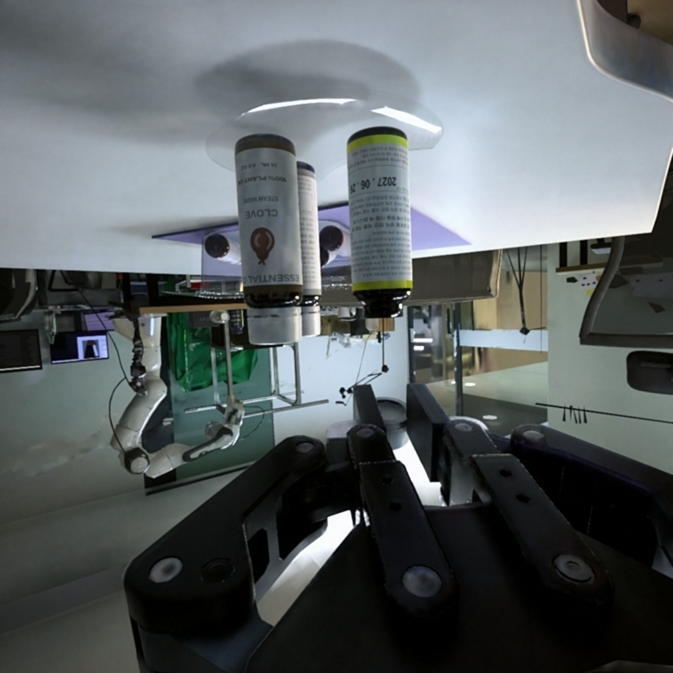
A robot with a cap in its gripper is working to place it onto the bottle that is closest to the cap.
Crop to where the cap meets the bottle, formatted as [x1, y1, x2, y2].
[270, 260, 470, 460]
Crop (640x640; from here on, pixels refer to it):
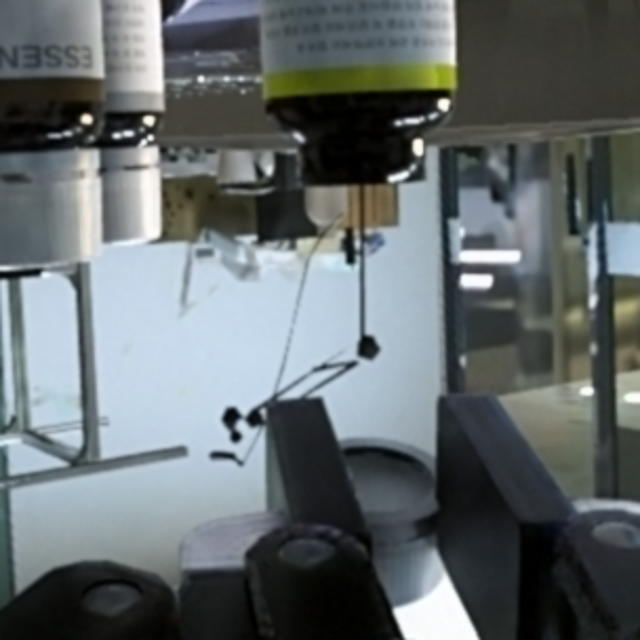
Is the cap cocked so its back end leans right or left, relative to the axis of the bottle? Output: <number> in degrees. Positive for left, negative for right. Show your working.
Leading end at (371, 477)
10 mm back along its center line: (368, 540)
If it were straight, that would be at (373, 551)
The difference has a component of 5.0 px left
At about 7.5 px/mm, that's 5.0 / 7.5 = 0.7 mm
Its back end leans asin(0.7 / 10) = 4° that way, so its leading end points right
Final answer: 4
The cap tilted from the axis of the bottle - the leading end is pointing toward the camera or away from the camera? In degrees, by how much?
17° toward
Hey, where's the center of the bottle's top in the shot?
(362, 183)
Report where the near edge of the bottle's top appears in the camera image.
(362, 185)
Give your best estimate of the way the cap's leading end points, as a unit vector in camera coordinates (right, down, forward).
[-0.01, -0.93, -0.37]
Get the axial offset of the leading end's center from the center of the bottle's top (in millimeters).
39.3
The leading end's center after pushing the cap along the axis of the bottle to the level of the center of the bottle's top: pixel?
(360, 181)
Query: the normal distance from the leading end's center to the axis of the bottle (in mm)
6.9
